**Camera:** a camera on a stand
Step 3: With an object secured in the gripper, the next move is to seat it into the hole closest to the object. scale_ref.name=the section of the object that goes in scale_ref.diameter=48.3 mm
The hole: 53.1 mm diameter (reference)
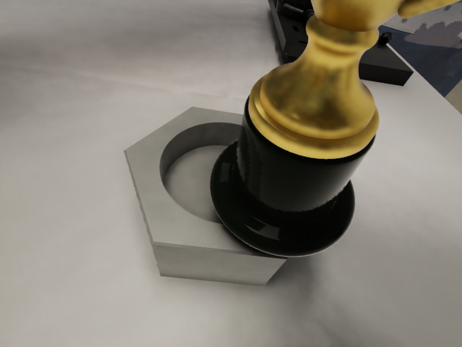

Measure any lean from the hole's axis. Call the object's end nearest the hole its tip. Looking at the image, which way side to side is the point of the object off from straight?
Right
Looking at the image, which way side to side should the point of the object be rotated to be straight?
Left
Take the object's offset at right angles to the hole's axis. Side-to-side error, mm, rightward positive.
21 mm
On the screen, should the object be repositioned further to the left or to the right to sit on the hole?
It should be repositioned further to the left.
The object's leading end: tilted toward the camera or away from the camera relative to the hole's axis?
Away
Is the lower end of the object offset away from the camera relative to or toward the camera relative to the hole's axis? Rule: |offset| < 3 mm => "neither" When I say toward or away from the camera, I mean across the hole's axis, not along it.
Toward
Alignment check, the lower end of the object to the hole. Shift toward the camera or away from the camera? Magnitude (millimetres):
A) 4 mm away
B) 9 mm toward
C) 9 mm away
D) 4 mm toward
C
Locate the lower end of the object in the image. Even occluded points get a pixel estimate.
[281, 184]
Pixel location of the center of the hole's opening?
[228, 164]
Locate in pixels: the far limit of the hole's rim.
[245, 126]
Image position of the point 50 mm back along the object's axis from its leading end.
[344, 22]
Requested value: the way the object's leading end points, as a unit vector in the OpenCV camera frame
[-0.05, 0.59, 0.80]
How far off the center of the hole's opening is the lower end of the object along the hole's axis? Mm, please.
8 mm
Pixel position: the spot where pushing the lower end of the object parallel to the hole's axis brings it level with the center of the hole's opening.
[274, 198]
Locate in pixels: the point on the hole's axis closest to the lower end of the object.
[231, 149]
